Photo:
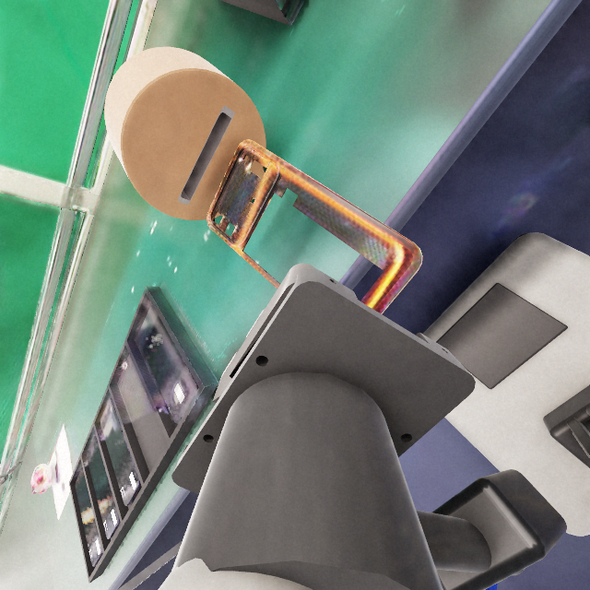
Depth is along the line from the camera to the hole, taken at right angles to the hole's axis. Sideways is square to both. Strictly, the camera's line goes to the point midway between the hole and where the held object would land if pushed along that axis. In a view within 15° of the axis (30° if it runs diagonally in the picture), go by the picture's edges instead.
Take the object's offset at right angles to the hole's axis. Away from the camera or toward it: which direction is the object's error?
Away from the camera.

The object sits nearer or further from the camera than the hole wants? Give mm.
Further, 7.9 mm.

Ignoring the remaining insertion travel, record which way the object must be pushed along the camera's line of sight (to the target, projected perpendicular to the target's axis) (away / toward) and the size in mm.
Toward, 7.9 mm

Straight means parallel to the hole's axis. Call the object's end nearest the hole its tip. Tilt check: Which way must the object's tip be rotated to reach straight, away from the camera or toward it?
The tip must be rotated 6° away from the camera.

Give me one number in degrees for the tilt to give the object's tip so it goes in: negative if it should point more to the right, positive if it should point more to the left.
-10°
